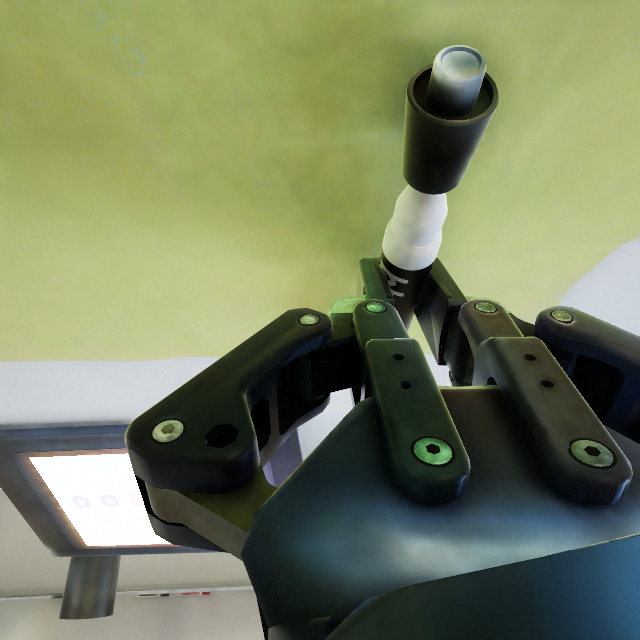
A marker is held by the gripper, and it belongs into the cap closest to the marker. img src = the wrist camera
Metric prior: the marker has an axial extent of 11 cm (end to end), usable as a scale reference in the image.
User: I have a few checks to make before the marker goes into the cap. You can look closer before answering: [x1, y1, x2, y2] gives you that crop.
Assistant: [380, 90, 550, 260]
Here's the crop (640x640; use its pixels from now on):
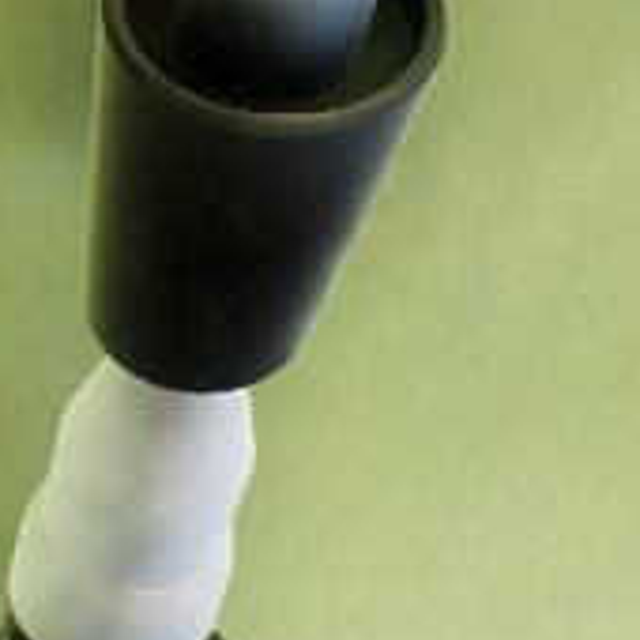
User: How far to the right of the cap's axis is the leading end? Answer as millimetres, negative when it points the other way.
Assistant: 0.0
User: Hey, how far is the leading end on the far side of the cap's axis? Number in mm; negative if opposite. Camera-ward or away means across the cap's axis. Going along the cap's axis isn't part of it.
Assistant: -0.2
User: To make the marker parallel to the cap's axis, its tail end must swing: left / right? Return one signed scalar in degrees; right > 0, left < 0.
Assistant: 1
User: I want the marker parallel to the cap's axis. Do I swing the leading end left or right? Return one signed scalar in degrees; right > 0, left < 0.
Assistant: -1
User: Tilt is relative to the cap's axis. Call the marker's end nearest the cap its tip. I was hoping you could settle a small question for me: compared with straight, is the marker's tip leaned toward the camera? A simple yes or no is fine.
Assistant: No
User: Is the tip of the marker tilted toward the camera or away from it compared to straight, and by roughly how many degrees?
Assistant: Away from the camera, 4°
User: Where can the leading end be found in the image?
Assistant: [185, 343]
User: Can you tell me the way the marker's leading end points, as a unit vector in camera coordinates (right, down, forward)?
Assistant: [0.01, -0.47, -0.88]
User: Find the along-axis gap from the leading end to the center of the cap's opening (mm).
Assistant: 3.7
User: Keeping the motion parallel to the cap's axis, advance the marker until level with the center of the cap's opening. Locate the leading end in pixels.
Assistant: [195, 305]
